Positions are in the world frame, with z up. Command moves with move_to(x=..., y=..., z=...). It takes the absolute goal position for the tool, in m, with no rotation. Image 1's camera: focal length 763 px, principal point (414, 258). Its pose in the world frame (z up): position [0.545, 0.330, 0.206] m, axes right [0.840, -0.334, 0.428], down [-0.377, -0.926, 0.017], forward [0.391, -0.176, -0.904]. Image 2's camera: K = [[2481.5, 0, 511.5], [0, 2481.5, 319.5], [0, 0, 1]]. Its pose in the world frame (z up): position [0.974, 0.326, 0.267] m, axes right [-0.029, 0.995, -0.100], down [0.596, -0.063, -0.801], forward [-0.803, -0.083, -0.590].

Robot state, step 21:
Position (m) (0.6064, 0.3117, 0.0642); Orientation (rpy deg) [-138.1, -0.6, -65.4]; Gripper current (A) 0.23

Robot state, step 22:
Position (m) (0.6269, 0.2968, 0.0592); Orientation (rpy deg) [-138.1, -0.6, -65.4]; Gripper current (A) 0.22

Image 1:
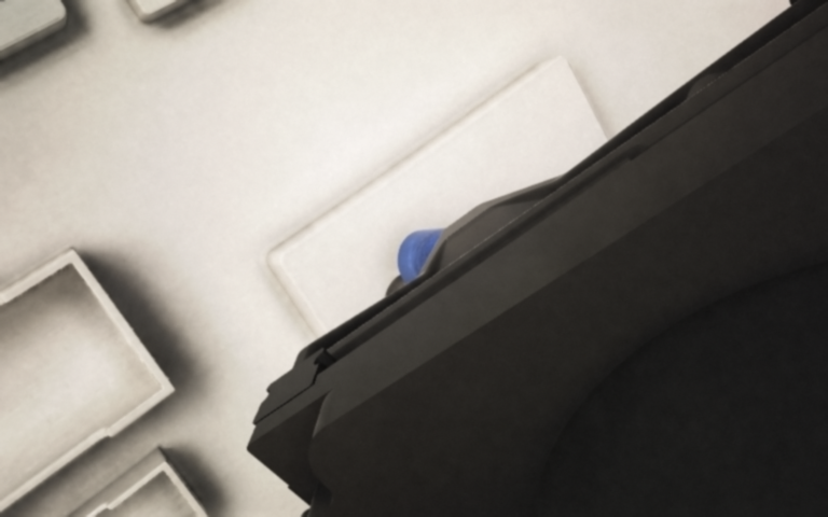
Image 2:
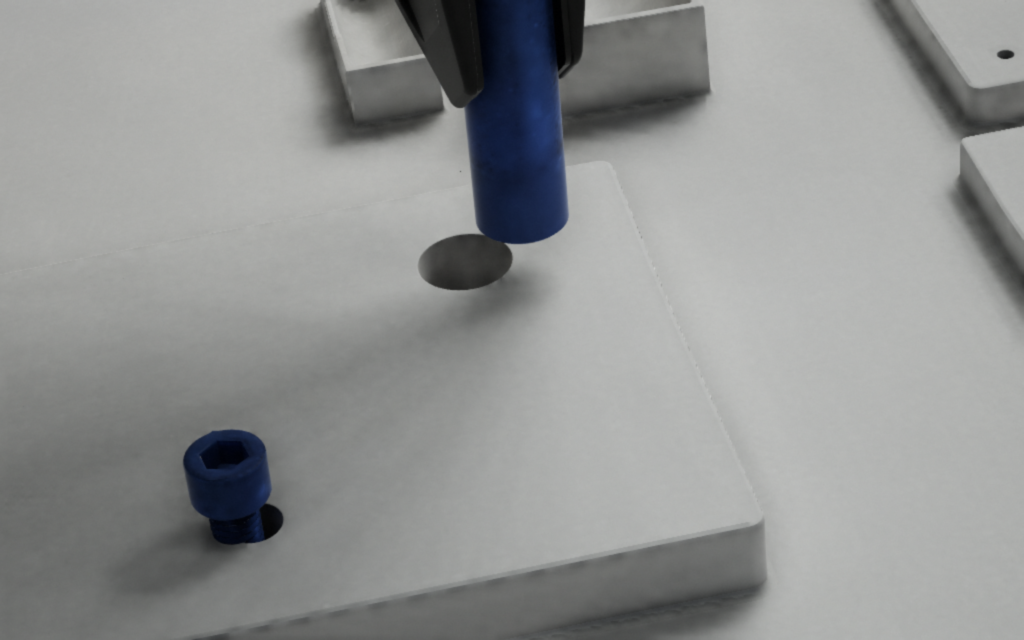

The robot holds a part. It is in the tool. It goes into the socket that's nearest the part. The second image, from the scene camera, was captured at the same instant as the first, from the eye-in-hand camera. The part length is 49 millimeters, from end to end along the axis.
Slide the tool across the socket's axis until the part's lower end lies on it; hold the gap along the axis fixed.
move_to(x=0.6243, y=0.2857, z=0.0592)

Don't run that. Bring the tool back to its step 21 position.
move_to(x=0.6064, y=0.3117, z=0.0642)

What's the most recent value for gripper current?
0.22 A
